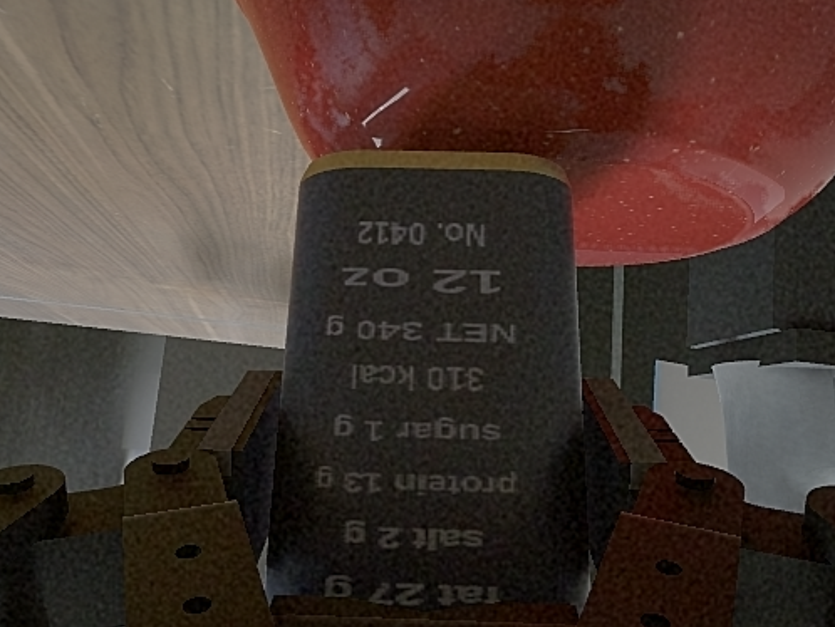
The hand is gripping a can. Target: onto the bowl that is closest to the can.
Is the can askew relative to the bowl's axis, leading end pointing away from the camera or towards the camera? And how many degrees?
away, 3°

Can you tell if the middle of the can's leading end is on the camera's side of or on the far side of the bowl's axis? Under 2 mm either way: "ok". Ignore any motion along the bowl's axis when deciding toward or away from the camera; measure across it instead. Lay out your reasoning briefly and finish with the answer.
Leading end at (431, 233), bowl at (551, 222)
Gap along the axis ≈ 7.9 mm
Pushed straight on, it lands at (434, 198)
Its miss has a component of 16.0 px towards the camera
Scale that way ≈ 1.27 px/mm
Offset = 16.0 / 1.27 = 12.6 mm
Answer: camera's side

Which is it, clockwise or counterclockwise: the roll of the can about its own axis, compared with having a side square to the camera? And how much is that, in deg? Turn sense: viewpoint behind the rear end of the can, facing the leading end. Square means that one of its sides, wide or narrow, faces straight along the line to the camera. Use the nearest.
clockwise, 1°

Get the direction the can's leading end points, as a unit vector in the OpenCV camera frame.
[0.03, -0.97, 0.22]

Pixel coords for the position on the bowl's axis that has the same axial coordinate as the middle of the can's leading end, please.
(549, 256)
